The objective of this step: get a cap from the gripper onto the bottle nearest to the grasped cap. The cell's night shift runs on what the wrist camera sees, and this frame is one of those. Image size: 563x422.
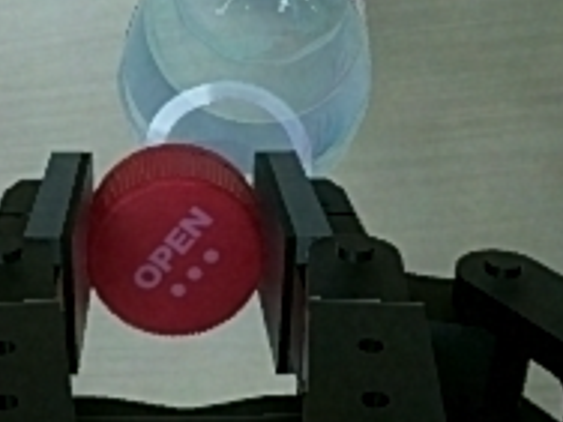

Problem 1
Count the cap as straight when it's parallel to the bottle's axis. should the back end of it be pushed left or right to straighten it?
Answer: left
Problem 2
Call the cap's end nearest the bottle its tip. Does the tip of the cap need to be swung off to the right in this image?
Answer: Yes.
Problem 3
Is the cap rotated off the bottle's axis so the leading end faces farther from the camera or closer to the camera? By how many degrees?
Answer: 11° farther
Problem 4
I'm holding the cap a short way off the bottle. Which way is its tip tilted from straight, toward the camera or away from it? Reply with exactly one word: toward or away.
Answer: away
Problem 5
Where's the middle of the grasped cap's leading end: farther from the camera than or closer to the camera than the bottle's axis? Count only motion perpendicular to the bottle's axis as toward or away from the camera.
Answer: farther
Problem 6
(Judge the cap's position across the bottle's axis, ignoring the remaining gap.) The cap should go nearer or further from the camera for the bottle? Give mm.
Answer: Nearer, 1.3 mm.
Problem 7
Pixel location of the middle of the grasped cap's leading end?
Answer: x=174, y=223
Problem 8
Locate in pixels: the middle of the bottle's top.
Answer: x=227, y=160
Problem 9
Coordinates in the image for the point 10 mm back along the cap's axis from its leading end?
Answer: x=175, y=249
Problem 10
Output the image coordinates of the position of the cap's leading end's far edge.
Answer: x=158, y=297
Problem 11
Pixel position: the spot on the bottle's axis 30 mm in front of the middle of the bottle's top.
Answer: x=208, y=251
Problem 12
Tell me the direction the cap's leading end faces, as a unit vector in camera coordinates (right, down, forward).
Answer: [0.02, -0.29, 0.96]
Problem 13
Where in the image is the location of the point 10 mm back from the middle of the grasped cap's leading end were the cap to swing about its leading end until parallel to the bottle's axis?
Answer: x=164, y=257
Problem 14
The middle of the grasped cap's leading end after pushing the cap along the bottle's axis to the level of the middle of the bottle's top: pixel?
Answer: x=191, y=158
